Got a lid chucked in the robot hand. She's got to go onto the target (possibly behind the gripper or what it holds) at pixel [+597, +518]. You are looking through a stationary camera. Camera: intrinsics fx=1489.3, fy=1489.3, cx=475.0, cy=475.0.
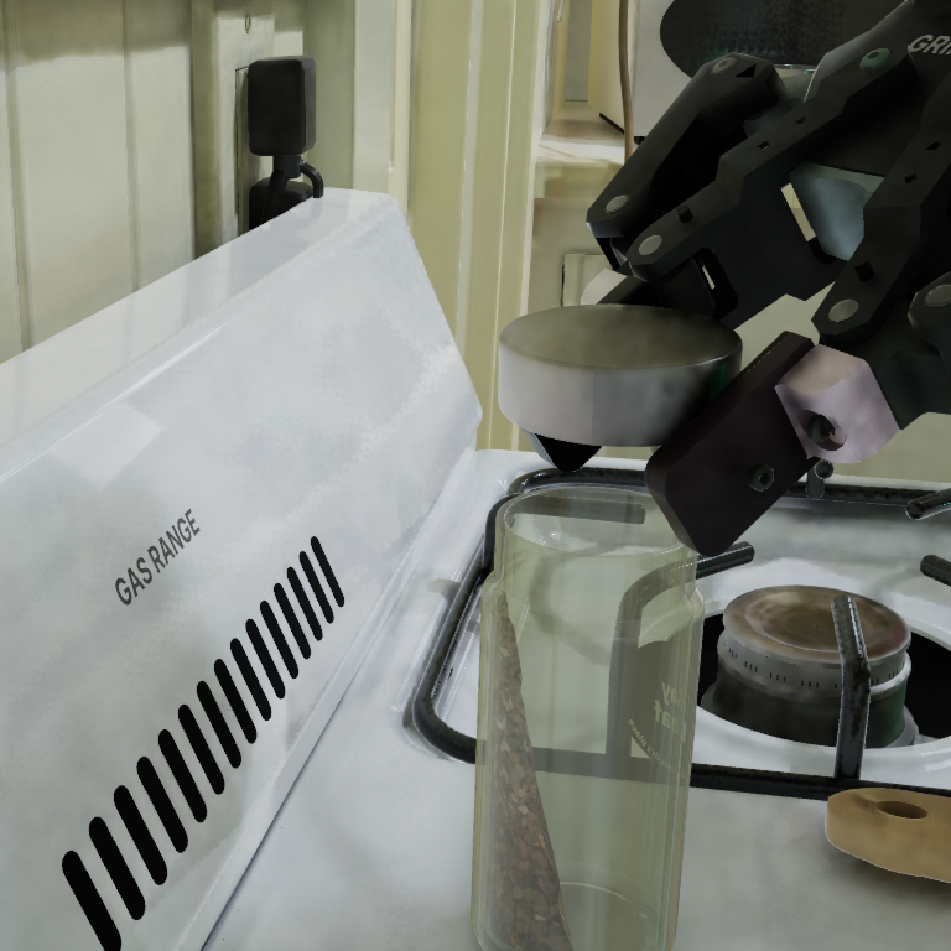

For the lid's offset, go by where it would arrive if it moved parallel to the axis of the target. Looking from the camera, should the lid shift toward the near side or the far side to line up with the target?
Near side

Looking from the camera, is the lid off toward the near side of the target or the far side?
Far side

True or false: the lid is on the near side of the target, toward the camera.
False

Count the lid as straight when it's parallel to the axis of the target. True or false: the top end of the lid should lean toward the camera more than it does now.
False

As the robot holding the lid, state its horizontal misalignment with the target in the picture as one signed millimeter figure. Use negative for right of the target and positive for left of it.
-2.6 mm

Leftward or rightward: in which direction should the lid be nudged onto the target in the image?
Leftward
